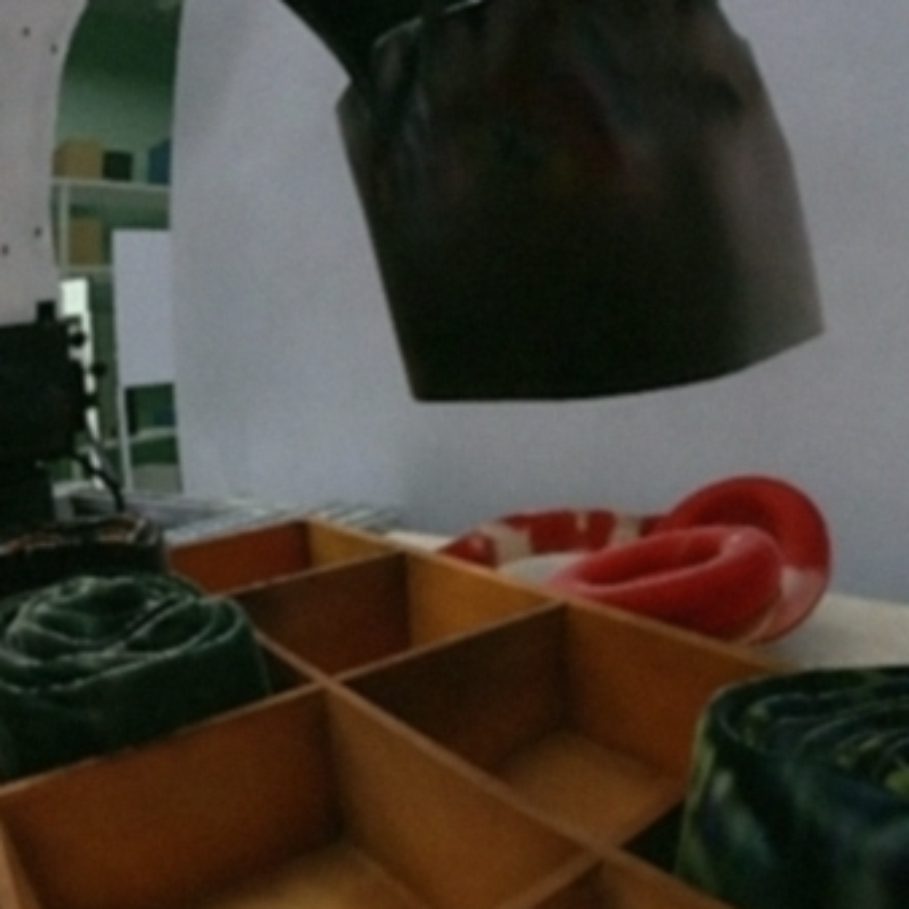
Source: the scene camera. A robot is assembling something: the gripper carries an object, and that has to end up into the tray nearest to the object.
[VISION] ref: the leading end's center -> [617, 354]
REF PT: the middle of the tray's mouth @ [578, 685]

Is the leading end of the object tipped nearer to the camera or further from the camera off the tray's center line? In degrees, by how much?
Further, 9 degrees

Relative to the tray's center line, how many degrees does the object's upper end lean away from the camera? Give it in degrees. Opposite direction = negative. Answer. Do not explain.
-9

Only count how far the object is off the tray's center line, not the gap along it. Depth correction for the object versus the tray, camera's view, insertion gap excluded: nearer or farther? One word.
nearer

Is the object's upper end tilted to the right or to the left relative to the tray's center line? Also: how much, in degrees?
Left, 10 degrees

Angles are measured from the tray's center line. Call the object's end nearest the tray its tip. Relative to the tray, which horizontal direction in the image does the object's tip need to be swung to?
Left
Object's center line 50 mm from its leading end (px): [572, 130]
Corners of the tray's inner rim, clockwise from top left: [335, 682], [567, 602], [811, 681], [598, 842]
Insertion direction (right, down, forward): [0.01, 0.94, 0.33]
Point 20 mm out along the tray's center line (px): [581, 604]
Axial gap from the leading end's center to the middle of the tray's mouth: 74.4 mm
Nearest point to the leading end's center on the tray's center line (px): [586, 353]
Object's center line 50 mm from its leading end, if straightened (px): [615, 135]
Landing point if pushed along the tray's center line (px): [607, 671]
